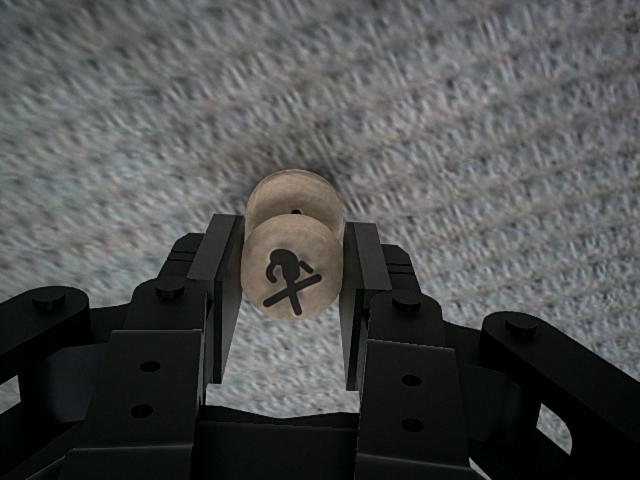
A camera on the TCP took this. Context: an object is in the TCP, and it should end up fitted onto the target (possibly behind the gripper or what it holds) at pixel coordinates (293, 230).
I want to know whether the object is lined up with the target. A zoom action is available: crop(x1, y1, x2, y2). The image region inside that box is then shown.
crop(180, 140, 370, 330)
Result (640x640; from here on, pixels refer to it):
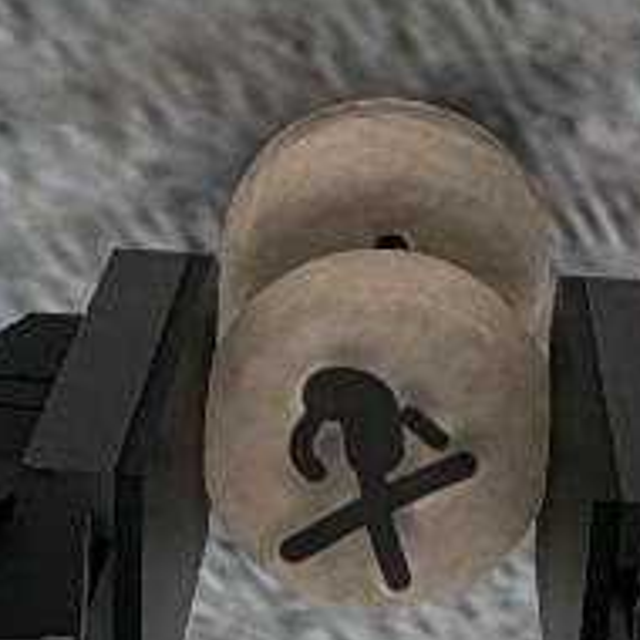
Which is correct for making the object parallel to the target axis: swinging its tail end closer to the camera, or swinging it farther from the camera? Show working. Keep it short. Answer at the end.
Leading end at [380, 398]
10 mm back along its center line: [376, 458]
If it were straight, that would be at [373, 495]
The difference has a component of 32.5 px closer to the camera
At about 10.64 px/mm, that's 32.5 / 10.64 = 3.1 mm
Its tail end leans asin(3.1 / 10) = 18° that way, so its leading end points farther from the camera
Answer: farther
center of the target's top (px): [382, 303]
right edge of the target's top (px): [540, 316]
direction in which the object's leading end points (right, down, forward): [-0.01, -0.38, 0.92]
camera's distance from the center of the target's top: 17.2 cm
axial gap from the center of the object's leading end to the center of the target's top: 10.3 mm
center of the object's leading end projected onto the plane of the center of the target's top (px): [387, 307]
